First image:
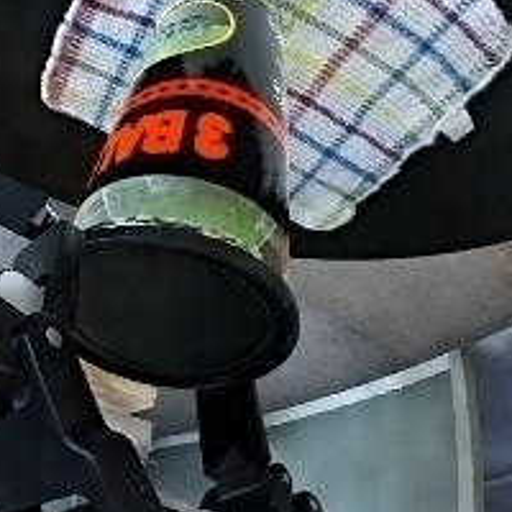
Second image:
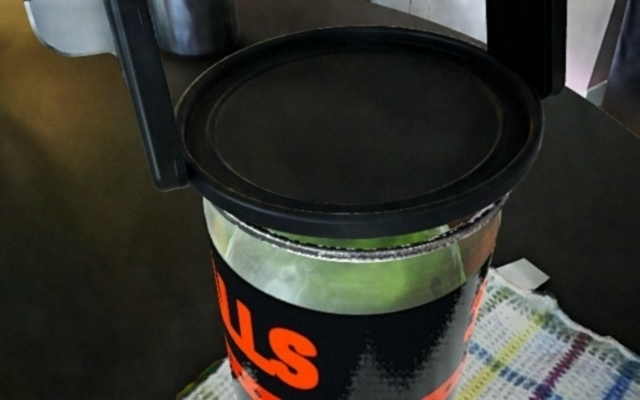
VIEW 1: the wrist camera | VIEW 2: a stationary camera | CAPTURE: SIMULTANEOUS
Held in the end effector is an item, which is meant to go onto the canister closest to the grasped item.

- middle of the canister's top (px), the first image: (168, 303)
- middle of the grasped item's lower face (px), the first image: (164, 316)
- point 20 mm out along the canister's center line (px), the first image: (156, 361)
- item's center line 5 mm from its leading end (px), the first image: (162, 330)
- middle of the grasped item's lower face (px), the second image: (354, 121)
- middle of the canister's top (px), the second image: (354, 137)
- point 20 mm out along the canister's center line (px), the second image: (357, 60)
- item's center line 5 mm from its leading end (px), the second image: (353, 101)
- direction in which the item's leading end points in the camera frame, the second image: [0.06, 0.77, 0.63]
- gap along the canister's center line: 5 mm
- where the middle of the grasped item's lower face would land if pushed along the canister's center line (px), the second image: (353, 138)
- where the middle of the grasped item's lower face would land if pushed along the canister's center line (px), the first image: (167, 303)

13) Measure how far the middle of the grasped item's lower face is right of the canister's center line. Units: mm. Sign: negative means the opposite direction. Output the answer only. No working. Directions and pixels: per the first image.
0

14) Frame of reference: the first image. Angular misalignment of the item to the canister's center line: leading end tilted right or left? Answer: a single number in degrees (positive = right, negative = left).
0

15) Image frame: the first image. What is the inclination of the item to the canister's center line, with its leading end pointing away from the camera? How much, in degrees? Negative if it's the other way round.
4

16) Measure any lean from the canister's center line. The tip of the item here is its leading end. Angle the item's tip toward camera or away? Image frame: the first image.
toward

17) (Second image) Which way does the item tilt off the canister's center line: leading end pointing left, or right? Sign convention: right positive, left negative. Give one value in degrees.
3
